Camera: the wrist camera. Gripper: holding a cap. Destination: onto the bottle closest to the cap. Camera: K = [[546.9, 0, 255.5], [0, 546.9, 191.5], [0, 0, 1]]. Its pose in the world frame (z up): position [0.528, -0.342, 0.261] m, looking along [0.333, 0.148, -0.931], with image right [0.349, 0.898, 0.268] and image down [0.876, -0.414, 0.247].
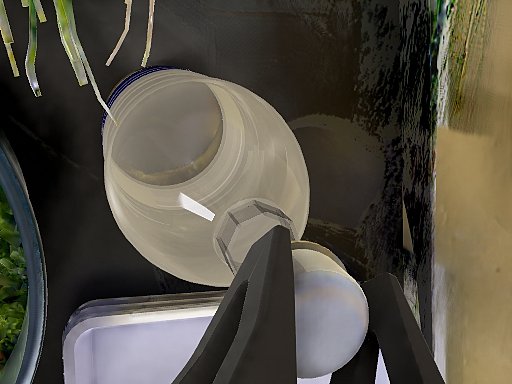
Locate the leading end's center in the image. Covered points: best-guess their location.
(293, 297)
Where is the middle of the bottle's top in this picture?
(264, 250)
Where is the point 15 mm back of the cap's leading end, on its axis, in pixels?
(311, 320)
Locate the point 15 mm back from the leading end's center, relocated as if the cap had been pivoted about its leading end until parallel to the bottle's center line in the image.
(313, 322)
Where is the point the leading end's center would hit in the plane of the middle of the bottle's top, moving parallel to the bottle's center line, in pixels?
(266, 262)
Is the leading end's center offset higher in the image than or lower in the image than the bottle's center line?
Lower
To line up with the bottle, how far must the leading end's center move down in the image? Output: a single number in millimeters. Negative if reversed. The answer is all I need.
-4.1
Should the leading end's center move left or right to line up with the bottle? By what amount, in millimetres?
Left, 0.6 mm
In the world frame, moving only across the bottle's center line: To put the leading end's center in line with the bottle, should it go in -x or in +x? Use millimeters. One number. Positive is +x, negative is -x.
-4.0
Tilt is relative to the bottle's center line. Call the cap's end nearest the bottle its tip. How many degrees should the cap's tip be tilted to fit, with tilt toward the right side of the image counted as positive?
-3°
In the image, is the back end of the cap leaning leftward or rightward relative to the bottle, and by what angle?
Leftward, 3°
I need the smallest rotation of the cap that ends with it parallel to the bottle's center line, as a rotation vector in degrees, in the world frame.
[-1, 3, 0]
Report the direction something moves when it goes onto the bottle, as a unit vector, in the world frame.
[0.00, 0.00, -1.00]
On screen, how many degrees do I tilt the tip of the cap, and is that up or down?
3°, up
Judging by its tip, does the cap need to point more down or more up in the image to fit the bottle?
up
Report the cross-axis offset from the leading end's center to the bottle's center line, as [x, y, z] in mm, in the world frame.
[-4.0, 0.9, 0.0]
